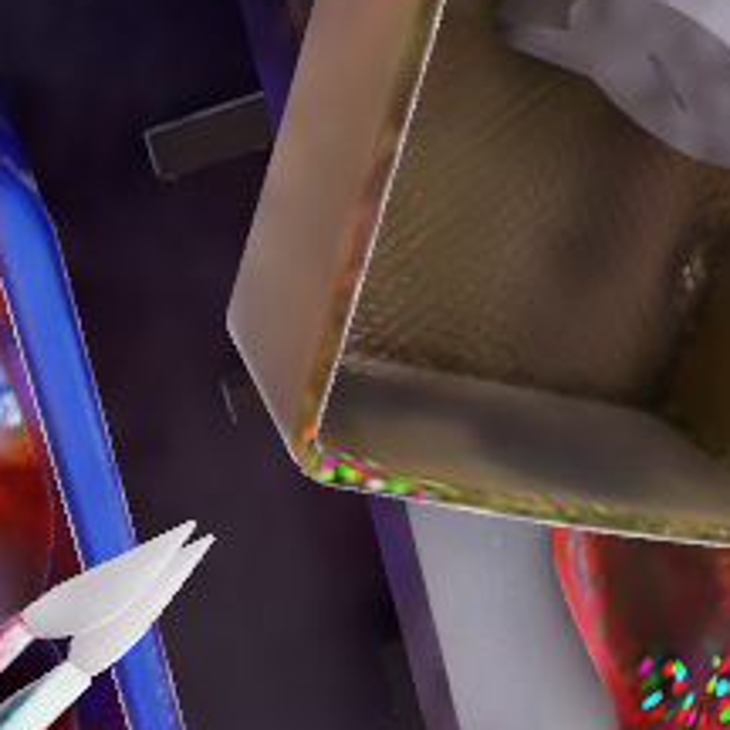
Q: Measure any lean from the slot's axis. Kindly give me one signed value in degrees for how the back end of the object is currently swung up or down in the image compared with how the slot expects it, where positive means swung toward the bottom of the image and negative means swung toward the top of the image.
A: -4°

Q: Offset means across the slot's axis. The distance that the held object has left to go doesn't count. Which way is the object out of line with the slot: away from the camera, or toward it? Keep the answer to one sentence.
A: It is out of line away from the camera.
